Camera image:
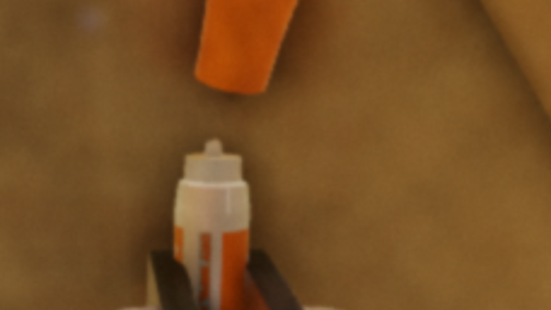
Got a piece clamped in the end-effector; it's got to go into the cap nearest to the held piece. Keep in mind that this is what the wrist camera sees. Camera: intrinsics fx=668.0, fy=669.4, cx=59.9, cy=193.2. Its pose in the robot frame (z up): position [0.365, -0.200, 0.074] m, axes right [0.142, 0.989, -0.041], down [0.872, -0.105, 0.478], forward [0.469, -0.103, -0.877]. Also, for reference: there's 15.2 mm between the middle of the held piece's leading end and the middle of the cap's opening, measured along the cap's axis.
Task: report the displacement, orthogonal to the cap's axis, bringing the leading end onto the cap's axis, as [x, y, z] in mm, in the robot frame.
[-0.1, -0.3, 2.5]
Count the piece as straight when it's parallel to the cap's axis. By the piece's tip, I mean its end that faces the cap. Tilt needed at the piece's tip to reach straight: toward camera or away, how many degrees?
Toward, 16.4°
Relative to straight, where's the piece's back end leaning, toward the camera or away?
It's leaning toward the camera.
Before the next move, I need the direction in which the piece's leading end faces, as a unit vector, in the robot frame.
[-0.94, 0.11, -0.32]
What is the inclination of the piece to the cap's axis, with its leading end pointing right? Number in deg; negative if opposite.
-12.3
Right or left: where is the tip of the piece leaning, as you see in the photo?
left
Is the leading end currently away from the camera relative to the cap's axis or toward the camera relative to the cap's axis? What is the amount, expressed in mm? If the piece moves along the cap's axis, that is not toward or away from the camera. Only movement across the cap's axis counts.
Away, 2.5 mm
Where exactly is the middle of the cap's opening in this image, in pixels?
(230, 80)
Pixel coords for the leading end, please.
(213, 139)
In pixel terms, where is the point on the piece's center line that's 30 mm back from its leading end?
(210, 265)
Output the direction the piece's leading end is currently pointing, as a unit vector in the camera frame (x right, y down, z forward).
[-0.01, -0.98, -0.17]
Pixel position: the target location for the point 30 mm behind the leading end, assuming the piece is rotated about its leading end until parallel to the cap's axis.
(186, 247)
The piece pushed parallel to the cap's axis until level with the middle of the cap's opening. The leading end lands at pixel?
(229, 76)
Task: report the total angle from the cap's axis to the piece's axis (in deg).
20.4 degrees
